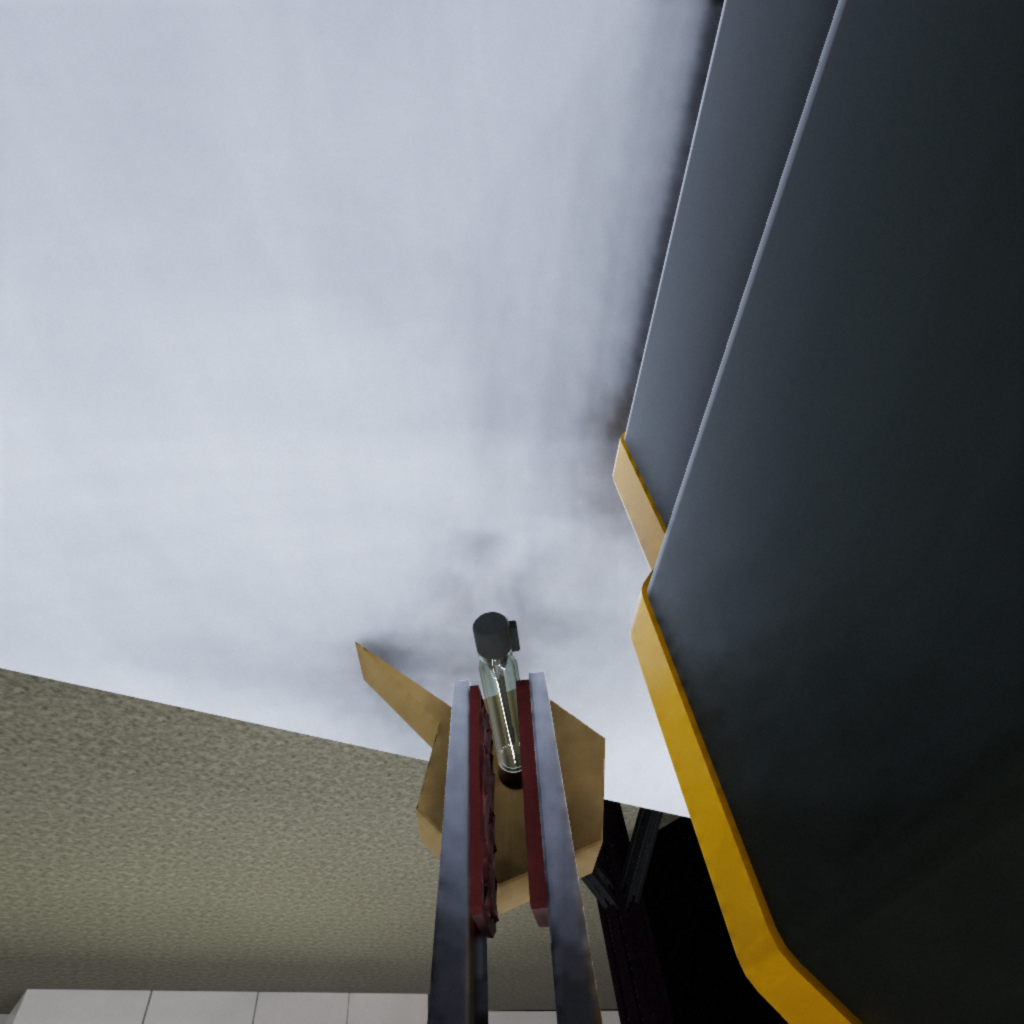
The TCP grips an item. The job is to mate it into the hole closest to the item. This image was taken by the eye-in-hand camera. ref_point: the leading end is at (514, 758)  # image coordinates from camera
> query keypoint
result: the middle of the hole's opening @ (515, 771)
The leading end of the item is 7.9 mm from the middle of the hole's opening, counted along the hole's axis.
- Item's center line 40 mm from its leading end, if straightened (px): (521, 666)

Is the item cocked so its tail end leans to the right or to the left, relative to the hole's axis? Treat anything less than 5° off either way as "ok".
Left
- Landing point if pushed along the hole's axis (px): (513, 772)
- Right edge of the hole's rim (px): (534, 772)

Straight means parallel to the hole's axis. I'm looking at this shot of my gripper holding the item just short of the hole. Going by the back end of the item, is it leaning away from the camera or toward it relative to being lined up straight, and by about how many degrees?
Away from the camera, 7°

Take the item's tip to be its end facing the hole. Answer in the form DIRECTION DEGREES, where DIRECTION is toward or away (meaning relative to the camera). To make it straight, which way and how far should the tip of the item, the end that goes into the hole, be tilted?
away 7

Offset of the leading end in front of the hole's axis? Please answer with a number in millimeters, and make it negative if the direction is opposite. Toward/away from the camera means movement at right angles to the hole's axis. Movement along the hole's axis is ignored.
0.5
